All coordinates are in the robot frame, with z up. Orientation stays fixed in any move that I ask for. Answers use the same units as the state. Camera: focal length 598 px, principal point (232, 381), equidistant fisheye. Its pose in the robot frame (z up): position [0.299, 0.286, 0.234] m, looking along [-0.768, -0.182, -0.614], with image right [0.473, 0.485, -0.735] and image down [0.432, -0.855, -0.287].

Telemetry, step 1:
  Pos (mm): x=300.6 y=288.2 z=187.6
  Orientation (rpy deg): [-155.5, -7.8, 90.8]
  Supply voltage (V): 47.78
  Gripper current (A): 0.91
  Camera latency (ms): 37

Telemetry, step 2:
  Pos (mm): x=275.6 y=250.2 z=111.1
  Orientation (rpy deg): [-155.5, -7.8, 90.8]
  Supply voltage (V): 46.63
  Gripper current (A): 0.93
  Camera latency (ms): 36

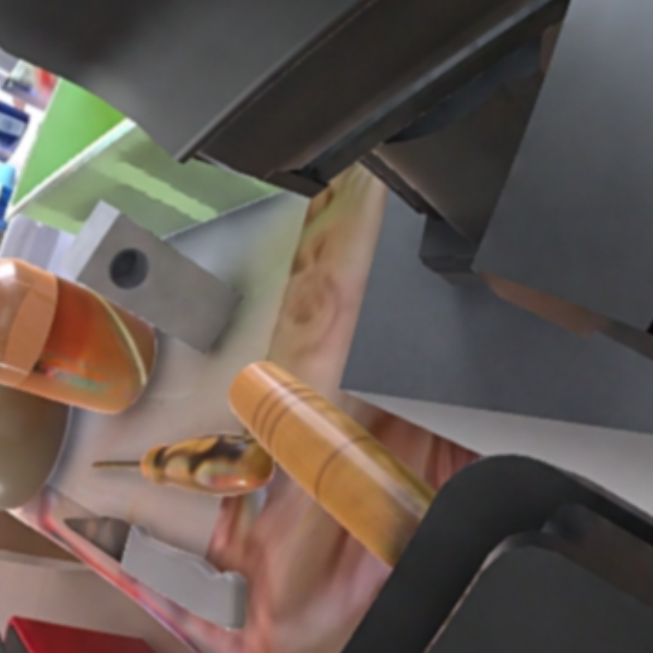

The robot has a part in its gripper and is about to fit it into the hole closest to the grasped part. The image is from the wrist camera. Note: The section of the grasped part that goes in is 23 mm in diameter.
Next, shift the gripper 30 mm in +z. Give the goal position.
x=275.6 y=250.2 z=141.1
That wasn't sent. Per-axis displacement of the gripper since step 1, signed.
x=-25.0 y=-38.0 z=-76.5
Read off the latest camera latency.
36 ms
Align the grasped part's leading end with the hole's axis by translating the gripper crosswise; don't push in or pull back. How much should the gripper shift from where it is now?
x=0.0 y=0.6 z=-14.2
